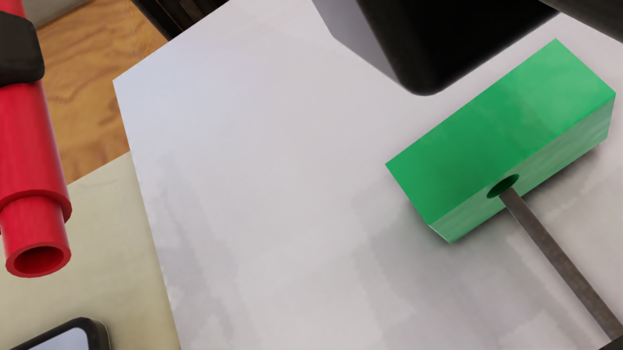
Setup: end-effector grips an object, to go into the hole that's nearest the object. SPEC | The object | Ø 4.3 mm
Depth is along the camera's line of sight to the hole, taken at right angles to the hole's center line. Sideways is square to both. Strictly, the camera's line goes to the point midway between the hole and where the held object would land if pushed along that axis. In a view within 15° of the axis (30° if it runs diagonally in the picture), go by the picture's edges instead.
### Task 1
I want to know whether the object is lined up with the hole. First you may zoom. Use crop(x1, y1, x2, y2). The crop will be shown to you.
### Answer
crop(440, 120, 610, 290)
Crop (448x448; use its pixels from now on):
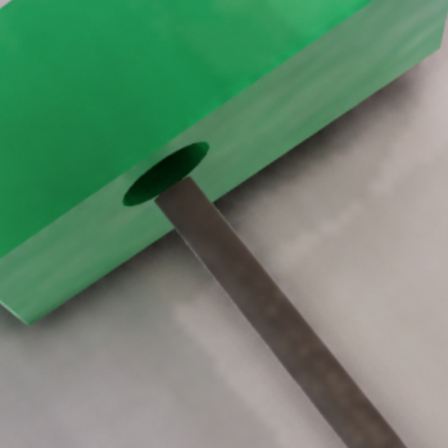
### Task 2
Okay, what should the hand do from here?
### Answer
Tilt the object's rear end 7.8° toward the camera, pivoting on its leading end. Then guide it straight in.
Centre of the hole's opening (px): (165, 174)
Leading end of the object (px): (172, 188)
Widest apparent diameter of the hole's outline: 105 px
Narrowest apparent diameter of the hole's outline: 28 px
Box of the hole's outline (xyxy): [122, 141, 209, 206]
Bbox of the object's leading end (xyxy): [153, 176, 190, 201]
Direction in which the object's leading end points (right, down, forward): [-0.50, -0.79, 0.35]
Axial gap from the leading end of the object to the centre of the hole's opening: 1.4 mm
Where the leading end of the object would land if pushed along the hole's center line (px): (163, 178)
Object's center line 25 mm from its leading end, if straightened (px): (344, 396)
